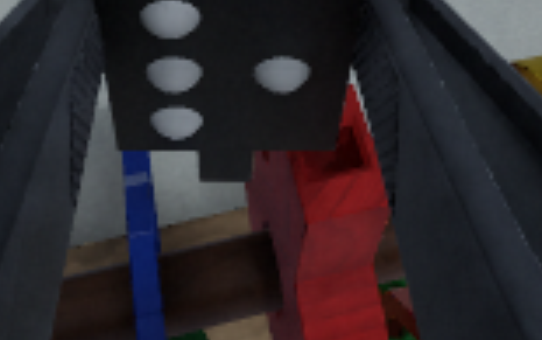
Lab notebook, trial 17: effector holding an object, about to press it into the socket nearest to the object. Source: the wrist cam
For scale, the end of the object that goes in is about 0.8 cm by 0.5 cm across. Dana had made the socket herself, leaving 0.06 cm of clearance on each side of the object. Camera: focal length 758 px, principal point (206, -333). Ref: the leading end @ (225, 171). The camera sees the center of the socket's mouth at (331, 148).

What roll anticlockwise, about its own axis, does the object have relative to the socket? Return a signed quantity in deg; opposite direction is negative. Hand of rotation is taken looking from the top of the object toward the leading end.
-11.3
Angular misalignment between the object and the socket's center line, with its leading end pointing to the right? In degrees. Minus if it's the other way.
0.6
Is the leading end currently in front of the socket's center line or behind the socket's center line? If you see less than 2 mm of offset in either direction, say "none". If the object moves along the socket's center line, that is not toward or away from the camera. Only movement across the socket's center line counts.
in front
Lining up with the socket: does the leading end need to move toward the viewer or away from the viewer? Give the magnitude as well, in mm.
8.1 mm away
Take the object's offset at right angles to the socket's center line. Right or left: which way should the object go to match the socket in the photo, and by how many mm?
Right, 15.6 mm
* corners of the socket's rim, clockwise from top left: (294, 131), (353, 118), (369, 165), (307, 179)
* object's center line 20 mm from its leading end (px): (226, 106)
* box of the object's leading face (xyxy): [202, 156, 248, 186]
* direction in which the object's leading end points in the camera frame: [0.01, 0.82, 0.57]
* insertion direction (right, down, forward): [0.00, 0.82, 0.58]
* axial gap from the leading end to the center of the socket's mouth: 3.1 mm
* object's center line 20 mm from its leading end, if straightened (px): (227, 107)
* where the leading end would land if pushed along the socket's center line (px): (224, 180)
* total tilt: 0.7°
